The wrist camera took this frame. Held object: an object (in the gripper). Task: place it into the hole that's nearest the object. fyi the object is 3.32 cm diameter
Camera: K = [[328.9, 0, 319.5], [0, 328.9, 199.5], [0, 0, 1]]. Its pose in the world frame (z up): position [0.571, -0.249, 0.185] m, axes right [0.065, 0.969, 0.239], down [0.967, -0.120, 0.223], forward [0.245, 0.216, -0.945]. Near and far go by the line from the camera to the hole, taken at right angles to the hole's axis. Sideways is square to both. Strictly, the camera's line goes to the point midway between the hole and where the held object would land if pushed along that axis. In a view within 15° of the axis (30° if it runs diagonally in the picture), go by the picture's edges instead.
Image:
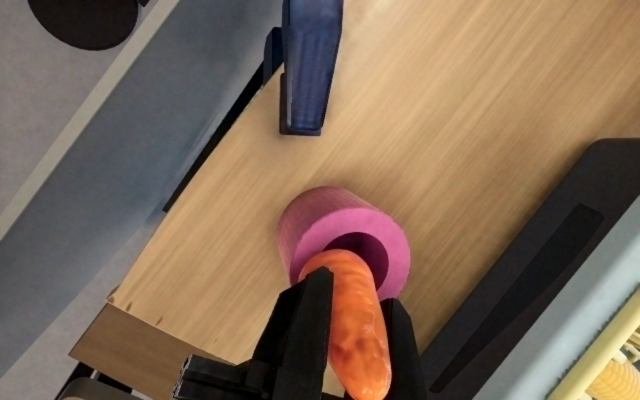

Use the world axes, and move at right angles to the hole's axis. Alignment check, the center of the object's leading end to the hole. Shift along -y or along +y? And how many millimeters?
10.6 mm +y

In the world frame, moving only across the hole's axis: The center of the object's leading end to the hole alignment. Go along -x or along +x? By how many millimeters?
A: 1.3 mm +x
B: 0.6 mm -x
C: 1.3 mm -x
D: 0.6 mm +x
C

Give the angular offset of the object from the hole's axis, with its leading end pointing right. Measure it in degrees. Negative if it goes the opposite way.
8

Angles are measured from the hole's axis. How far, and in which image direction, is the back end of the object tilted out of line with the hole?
8° to the left

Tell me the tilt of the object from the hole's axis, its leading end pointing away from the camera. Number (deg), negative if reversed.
-6

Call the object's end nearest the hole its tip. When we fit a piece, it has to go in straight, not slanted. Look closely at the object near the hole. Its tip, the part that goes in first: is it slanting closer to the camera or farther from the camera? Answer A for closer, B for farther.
A

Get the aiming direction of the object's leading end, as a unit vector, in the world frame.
[-0.16, 0.08, -0.98]

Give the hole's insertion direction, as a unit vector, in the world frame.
[0.00, 0.00, -1.00]

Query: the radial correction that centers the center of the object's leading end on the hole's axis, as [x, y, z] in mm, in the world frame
[-1.3, 10.6, 0.0]

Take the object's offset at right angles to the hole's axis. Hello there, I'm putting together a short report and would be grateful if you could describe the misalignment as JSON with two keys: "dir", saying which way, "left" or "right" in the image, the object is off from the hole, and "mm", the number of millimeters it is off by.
{"dir": "left", "mm": 9.9}

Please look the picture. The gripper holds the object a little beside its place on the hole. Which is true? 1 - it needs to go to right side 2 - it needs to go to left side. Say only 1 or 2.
1
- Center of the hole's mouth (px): [352, 268]
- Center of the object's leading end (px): [332, 277]
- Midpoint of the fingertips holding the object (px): [347, 292]
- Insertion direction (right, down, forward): [-0.24, -0.22, 0.95]
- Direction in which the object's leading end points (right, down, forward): [-0.17, -0.38, 0.91]
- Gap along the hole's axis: 2.6 mm
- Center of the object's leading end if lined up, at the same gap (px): [354, 271]
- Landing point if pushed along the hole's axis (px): [331, 275]
